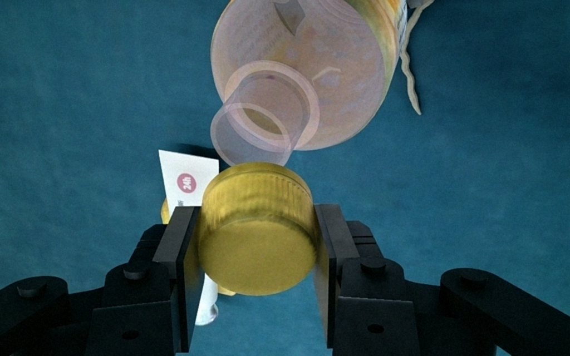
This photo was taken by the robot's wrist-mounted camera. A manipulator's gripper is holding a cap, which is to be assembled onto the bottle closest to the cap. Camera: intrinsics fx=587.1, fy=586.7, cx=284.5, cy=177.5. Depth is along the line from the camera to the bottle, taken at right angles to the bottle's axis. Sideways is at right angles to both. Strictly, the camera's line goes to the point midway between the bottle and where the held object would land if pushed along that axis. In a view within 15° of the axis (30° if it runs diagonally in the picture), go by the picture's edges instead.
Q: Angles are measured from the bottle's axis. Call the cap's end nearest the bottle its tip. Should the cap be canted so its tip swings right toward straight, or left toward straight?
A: Right
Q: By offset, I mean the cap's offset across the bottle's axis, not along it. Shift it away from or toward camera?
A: Toward
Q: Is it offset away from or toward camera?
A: Away
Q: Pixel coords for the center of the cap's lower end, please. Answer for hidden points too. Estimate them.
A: [257, 205]
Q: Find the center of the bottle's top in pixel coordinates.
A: [249, 140]
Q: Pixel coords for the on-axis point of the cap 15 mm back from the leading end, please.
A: [257, 244]
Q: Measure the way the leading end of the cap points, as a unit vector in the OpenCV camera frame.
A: [-0.04, -0.62, 0.78]
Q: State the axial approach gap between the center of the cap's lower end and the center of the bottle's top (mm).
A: 18 mm
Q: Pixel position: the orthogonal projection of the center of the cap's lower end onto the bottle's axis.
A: [226, 175]
